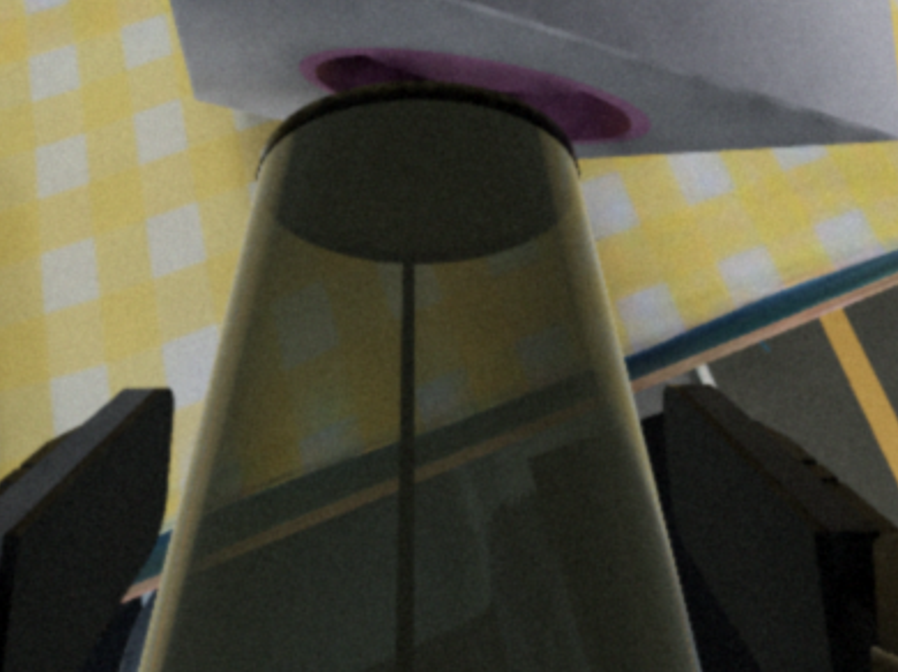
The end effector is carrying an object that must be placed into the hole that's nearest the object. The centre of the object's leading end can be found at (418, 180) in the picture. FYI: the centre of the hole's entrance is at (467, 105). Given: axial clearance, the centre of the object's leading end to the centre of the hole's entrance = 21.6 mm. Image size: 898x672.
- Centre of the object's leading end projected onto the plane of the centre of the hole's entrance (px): (432, 100)
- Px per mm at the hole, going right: 3.7

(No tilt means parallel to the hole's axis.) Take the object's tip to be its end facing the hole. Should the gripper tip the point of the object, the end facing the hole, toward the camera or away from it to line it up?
Toward the camera

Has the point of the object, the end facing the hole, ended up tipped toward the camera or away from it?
Away from it

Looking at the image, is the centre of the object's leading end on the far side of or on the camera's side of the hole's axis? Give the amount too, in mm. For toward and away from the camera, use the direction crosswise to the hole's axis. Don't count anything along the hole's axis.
Can't tell exactly from this view: probably between 5 mm to the camera's side and 9 mm to the far side. I'd look again from closer, or from another side.
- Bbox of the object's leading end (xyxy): [260, 79, 576, 248]

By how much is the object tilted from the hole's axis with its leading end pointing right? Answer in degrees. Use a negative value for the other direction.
-10

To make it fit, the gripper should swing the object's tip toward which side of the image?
Right
